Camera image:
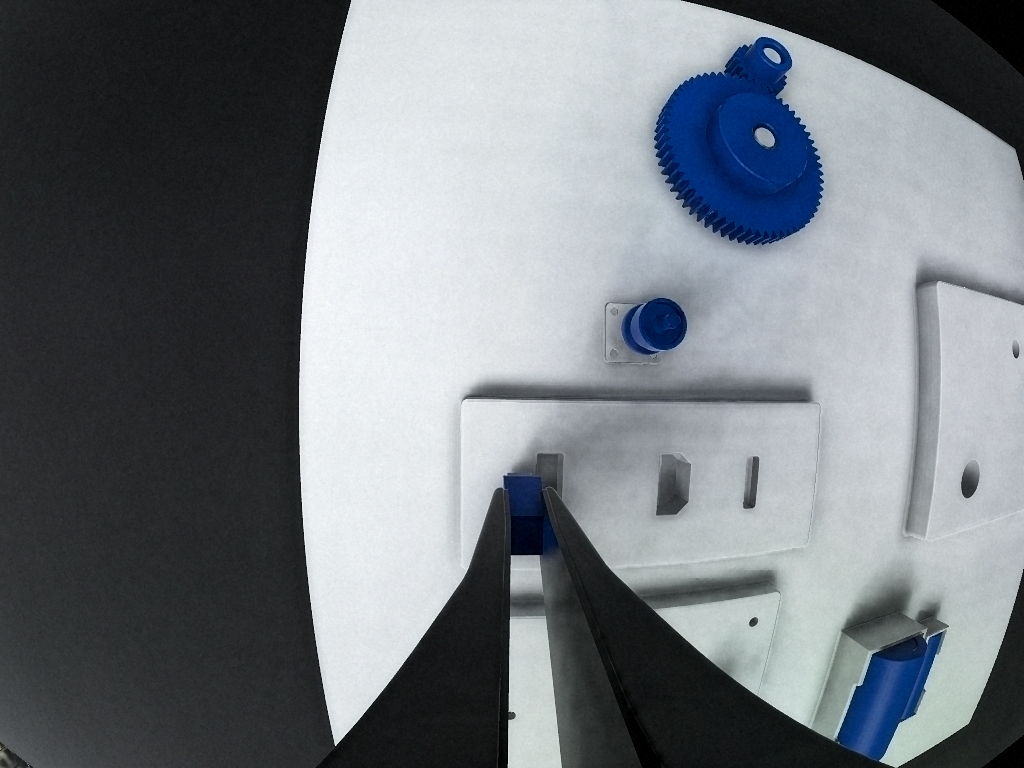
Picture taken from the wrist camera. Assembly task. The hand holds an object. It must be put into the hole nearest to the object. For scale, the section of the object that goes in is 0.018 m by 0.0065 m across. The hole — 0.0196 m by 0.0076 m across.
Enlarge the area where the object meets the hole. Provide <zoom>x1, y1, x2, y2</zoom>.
<zoom>430, 430, 600, 600</zoom>
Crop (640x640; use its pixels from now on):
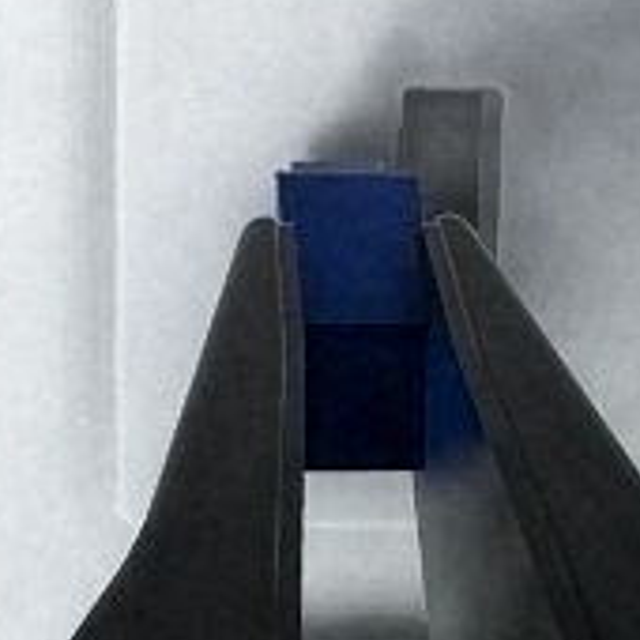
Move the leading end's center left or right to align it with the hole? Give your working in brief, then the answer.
Leading end at (332, 280), hole at (448, 217)
Gap along the axis ≈ 1.6 mm
Pushed straight in, it lands at (331, 274)
Its miss has a component of 116.9 px left
Scale that way ≈ 13.45 px/mm
Offset = 116.9 / 13.45 = 8.7 mm
=> Right
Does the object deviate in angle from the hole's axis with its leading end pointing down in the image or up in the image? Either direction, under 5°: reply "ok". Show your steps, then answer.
Leading end at (332, 280)
20 mm back along its center line: (353, 366)
If it were straight, that would be at (352, 361)
The difference has a component of 5.9 px down in the image
At about 15.05 px/mm, that's 5.9 / 15.05 = 0.4 mm
Its back end leans asin(0.4 / 20) = 1° that way, so its leading end points up in the image
=> ok
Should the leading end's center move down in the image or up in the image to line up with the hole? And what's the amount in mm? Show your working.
Leading end at (332, 280), hole at (448, 217)
Gap along the axis ≈ 1.6 mm
Pushed straight in, it lands at (331, 274)
Its miss has a component of 55.2 px down in the image
Scale that way ≈ 13.0 px/mm
Offset = 55.2 / 13.0 = 4.2 mm
=> Up, 4.2 mm
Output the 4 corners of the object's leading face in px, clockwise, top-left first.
(291, 160), (380, 161), (372, 394), (285, 394)
